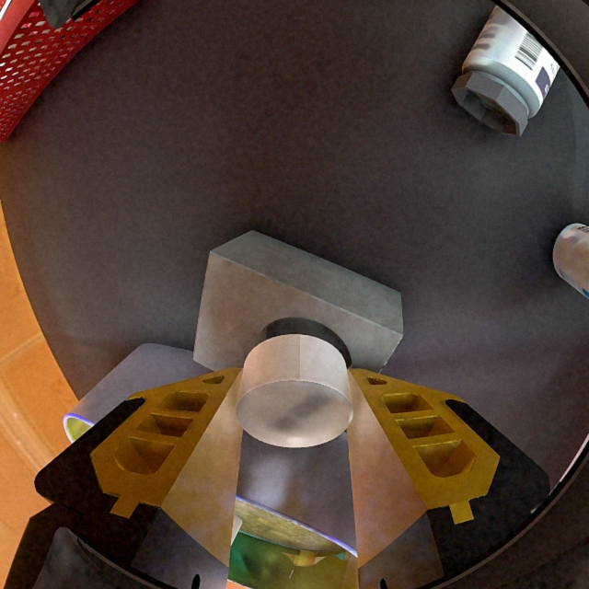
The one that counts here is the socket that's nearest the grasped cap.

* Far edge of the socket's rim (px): (286, 393)

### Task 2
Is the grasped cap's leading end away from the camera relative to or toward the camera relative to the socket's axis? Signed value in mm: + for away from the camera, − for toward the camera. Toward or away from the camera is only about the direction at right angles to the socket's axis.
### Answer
-0.4

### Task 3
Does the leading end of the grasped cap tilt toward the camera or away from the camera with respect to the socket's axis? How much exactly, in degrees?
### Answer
Toward, 1 degree

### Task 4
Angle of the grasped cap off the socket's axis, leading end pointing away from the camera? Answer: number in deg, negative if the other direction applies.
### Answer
-1
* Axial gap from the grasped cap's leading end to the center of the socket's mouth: 7.2 mm
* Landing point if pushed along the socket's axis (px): (300, 360)
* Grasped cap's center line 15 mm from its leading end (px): (294, 408)

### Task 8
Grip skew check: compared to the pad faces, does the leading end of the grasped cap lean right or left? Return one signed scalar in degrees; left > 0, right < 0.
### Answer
0
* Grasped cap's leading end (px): (295, 373)
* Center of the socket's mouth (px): (301, 362)

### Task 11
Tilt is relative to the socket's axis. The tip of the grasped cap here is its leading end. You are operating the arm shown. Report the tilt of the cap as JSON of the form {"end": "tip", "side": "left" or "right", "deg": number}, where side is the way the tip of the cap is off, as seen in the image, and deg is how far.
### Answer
{"end": "tip", "side": "left", "deg": 18}
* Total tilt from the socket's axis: 18 degrees
